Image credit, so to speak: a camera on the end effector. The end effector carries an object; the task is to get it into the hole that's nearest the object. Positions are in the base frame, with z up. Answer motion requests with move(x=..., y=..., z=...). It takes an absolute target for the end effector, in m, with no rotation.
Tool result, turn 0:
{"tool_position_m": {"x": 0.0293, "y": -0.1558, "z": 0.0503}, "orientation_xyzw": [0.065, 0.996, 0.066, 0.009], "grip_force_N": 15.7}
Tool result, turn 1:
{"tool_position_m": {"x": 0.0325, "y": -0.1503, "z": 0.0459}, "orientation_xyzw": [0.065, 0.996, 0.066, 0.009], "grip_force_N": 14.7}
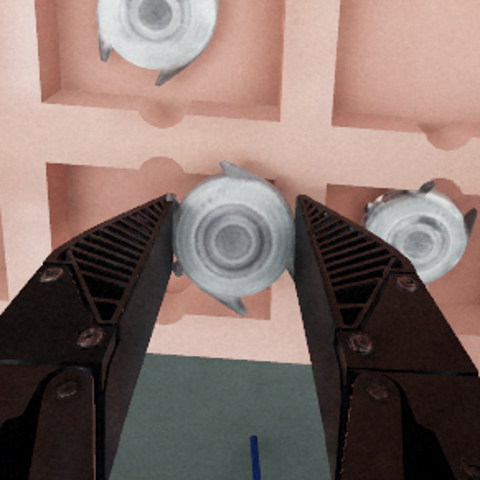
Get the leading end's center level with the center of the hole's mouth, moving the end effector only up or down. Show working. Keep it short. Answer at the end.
Now at {"x": 0.0325, "y": -0.1503, "z": 0.0459}
Move by {"x": 0.0000, "y": 0.0000, "z": -0.0080}
x: 0.0325 + 0.0000 = 0.0325
y: -0.1503 + 0.0000 = -0.1503
z: 0.0459 - 0.0080 = 0.0379
Answer: move(x=0.0325, y=-0.1503, z=0.0379)
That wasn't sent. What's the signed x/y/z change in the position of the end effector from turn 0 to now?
{"x": 0.0032, "y": 0.0055, "z": -0.0044}
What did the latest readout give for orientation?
[0.065, 0.996, 0.066, 0.009]
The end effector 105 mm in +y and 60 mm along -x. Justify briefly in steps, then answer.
Now at {"x": 0.0325, "y": -0.1503, "z": 0.0459}
Move by {"x": -0.0600, "y": 0.1050, "z": 0.0000}
x: 0.0325 - 0.0600 = -0.0275
y: -0.1503 + 0.1050 = -0.0453
z: 0.0459 + 0.0000 = 0.0459
Answer: move(x=-0.0275, y=-0.0453, z=0.0459)
